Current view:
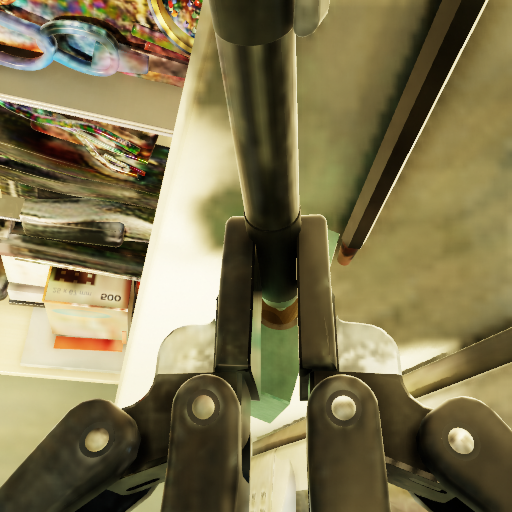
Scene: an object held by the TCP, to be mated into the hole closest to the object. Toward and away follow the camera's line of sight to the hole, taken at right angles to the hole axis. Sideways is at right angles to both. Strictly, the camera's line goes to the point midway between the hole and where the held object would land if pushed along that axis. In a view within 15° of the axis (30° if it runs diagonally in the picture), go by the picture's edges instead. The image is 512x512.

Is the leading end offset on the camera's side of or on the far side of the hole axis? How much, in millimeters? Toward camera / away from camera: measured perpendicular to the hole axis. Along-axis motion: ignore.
2 mm to the camera's side
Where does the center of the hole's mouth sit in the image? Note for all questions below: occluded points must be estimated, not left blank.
(277, 302)
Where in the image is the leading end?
(281, 307)
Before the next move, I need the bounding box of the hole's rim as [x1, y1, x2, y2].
[255, 282, 300, 324]
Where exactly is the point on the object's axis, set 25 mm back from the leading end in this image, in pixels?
(276, 258)
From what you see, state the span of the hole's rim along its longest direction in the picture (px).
46
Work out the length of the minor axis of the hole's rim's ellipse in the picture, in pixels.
41
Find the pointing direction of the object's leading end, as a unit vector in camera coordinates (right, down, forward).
[0.09, 0.56, 0.82]
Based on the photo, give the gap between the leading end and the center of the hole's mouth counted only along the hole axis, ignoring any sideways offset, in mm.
3
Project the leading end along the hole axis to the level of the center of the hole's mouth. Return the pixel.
(279, 310)
